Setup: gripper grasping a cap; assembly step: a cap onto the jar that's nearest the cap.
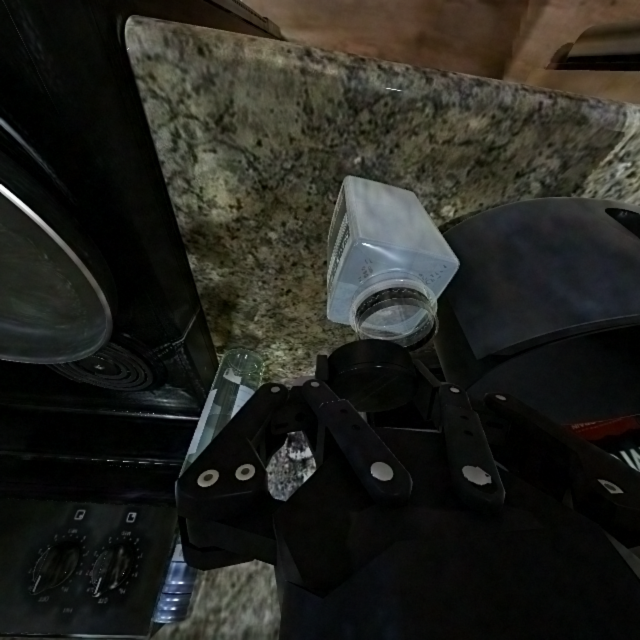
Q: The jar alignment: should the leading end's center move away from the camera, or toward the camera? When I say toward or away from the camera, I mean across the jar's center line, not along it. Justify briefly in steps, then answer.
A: Leading end at x=367, y=365, jar at x=396, y=332
Gap along the axis ≈ 8.7 mm
Pushed straight on, it lands at x=366, y=354
Its miss has a component of 17.1 px away from the camera
Scale that way ≈ 0.97 px/mm
Offset = 17.1 / 0.97 = 17.6 mm
Final answer: toward
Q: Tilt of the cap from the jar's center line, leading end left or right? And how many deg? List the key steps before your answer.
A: Leading end at x=367, y=365
10 mm back along its center line: x=369, y=379
If it were straight, that would be at x=369, y=379
The difference has a component of 0.1 px left
At about 1.63 px/mm, that's 0.1 / 1.63 = 0.1 mm
Its tail end leans asin(0.1 / 10) = 1° that way, so its leading end points right
Final answer: right, 1 deg
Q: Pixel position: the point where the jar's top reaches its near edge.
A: x=393, y=303
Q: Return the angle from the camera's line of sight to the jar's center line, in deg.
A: 50 deg
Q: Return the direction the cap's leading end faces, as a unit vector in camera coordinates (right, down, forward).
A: [0.03, -0.71, 0.70]
